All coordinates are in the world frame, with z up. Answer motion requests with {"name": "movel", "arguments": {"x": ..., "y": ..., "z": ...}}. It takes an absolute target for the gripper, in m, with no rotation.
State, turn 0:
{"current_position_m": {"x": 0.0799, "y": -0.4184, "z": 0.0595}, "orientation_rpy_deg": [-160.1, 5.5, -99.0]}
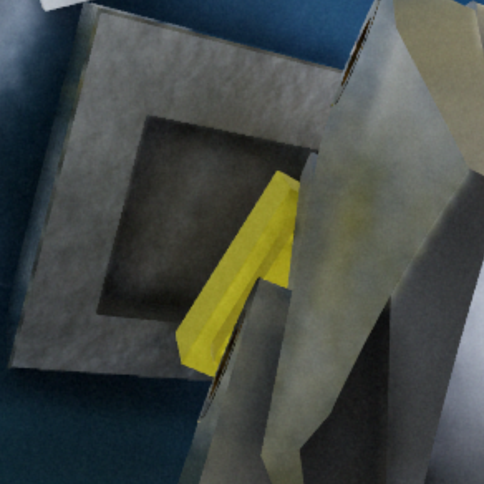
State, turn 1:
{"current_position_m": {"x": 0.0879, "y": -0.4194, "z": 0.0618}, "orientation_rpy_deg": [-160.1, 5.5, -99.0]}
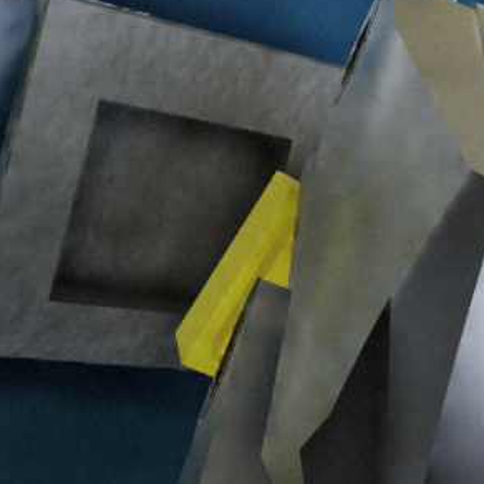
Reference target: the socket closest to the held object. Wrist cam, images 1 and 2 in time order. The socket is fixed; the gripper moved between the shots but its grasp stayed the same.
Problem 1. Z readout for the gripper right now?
0.0618 m

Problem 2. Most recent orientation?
[-160.1, 5.5, -99.0]

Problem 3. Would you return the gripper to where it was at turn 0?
{"name": "movel", "arguments": {"x": 0.0799, "y": -0.4184, "z": 0.0595}}

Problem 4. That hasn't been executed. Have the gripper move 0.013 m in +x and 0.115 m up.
{"name": "movel", "arguments": {"x": 0.1009, "y": -0.4194, "z": 0.1768}}
